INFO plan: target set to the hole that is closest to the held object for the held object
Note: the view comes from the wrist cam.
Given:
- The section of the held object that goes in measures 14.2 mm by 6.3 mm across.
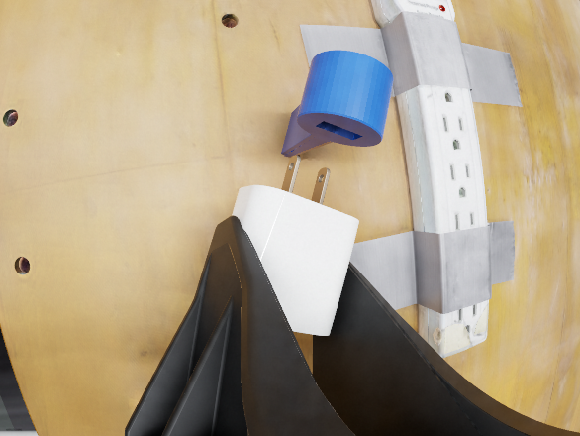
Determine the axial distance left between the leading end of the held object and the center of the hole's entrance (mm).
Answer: 14.1
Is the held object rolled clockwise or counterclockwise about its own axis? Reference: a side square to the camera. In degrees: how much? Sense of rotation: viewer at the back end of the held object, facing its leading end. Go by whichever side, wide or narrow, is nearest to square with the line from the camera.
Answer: 28 degrees clockwise
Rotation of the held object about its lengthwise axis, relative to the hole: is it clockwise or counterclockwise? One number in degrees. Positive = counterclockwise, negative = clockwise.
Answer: -10
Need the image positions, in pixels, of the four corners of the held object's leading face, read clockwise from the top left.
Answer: (290, 156), (298, 154), (331, 168), (322, 170)
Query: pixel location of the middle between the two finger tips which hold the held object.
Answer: (279, 236)
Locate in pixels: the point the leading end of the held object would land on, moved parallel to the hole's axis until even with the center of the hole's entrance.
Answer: (319, 126)
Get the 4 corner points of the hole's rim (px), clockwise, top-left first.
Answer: (315, 126), (323, 121), (363, 136), (352, 140)
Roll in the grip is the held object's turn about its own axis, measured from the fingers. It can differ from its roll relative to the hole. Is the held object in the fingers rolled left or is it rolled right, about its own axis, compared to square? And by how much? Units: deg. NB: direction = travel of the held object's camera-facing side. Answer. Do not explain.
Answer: 5 degrees left
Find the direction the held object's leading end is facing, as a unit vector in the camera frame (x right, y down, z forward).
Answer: [0.26, -0.97, 0.02]
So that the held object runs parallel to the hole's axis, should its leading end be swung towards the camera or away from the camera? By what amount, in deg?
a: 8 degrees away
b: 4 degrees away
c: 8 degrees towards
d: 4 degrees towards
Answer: d
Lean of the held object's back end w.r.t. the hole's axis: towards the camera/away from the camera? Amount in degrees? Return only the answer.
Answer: 4 degrees towards
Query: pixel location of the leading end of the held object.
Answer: (310, 162)
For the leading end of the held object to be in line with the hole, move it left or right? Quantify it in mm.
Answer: 7.2 mm right
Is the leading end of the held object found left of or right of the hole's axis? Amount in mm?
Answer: 7.2 mm left
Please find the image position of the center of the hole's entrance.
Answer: (339, 130)
